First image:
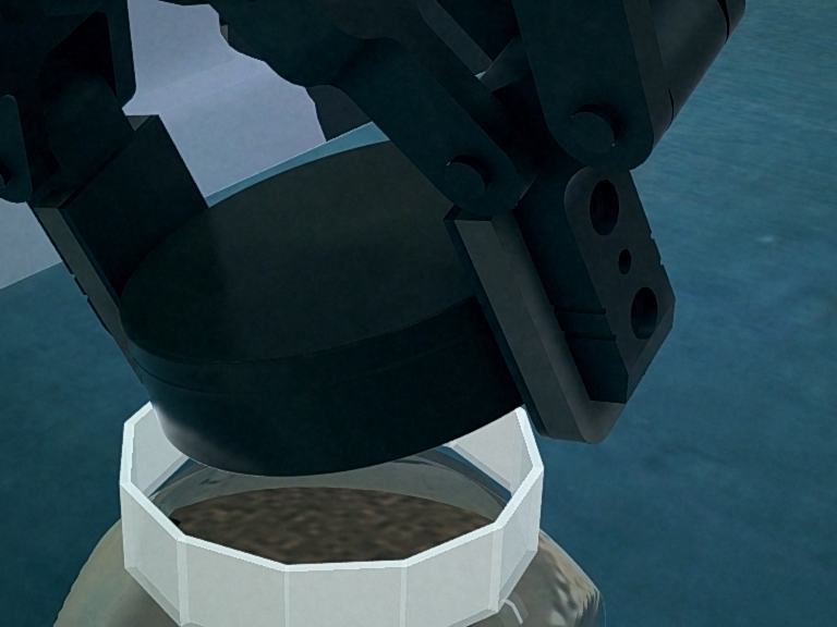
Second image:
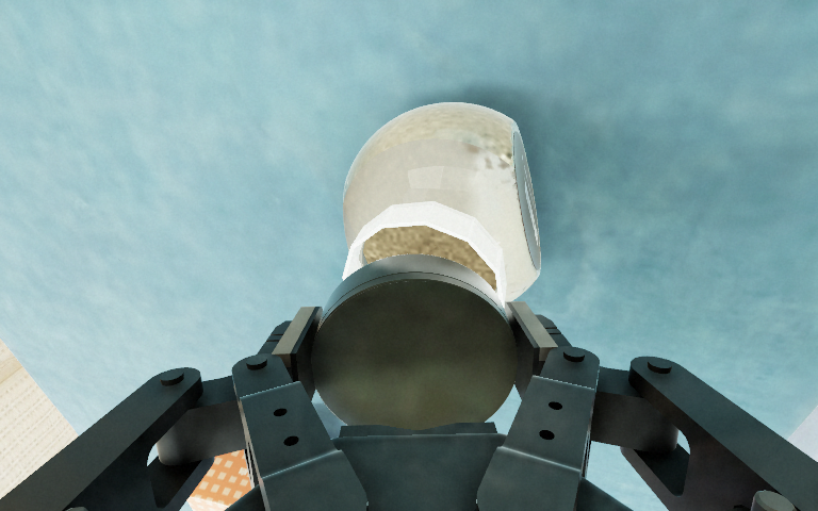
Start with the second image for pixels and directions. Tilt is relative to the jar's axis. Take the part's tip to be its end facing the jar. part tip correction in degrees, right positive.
12
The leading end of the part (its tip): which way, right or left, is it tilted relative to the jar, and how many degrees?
Left, 12°
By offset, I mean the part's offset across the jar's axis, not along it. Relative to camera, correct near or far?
Near
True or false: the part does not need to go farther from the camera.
True
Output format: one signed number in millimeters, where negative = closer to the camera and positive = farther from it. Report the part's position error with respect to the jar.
11.0
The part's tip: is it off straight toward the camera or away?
Away, by 13°.
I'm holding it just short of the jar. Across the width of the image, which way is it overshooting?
To the right.
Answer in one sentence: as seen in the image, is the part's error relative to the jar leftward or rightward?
Its error is rightward.
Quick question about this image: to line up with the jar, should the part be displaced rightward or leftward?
It should be displaced leftward.
